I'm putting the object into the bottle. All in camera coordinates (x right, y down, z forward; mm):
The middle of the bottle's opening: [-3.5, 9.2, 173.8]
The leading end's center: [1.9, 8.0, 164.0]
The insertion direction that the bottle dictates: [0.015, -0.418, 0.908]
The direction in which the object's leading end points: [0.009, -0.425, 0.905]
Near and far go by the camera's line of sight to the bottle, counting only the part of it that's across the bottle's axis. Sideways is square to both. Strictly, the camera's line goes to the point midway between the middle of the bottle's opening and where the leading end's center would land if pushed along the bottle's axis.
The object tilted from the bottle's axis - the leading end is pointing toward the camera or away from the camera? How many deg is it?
0°
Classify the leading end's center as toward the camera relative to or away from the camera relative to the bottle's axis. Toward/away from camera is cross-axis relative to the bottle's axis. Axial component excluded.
toward
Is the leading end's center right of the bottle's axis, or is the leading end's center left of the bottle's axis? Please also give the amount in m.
0.005 m right
